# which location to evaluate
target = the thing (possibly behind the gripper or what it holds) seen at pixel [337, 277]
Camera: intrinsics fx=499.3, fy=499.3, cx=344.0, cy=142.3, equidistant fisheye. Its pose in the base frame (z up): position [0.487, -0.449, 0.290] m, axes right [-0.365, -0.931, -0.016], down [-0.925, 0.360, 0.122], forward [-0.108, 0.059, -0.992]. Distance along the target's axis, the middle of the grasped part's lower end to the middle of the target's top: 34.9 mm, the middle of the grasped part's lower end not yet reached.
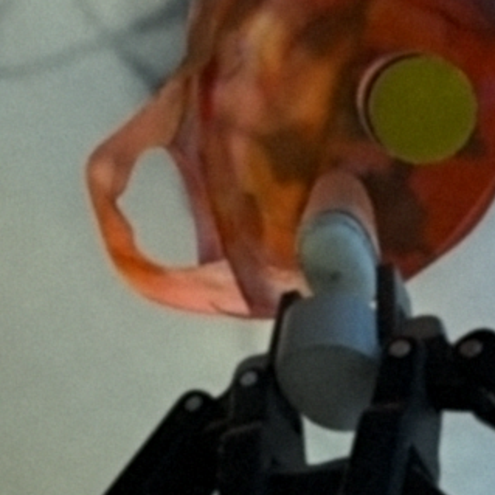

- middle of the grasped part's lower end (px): (341, 342)
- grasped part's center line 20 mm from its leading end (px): (339, 391)
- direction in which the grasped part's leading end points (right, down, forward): [0.02, -0.40, 0.92]
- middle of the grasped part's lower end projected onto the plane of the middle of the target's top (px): (343, 297)
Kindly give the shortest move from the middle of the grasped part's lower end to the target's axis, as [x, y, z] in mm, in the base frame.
[8.6, -1.1, 0.0]
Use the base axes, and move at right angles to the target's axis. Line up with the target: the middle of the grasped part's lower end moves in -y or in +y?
-y
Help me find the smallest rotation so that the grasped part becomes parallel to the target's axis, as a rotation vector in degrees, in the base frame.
[6, 15, 0]
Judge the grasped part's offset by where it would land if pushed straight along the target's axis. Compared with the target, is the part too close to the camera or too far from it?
Too far
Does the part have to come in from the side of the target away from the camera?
Yes
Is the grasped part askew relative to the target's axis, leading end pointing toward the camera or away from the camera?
toward
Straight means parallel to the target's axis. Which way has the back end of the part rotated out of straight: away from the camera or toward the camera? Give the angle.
Away from the camera, 16°
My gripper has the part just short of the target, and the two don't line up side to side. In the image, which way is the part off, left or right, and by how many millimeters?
Right, 2.5 mm
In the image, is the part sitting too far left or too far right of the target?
Right
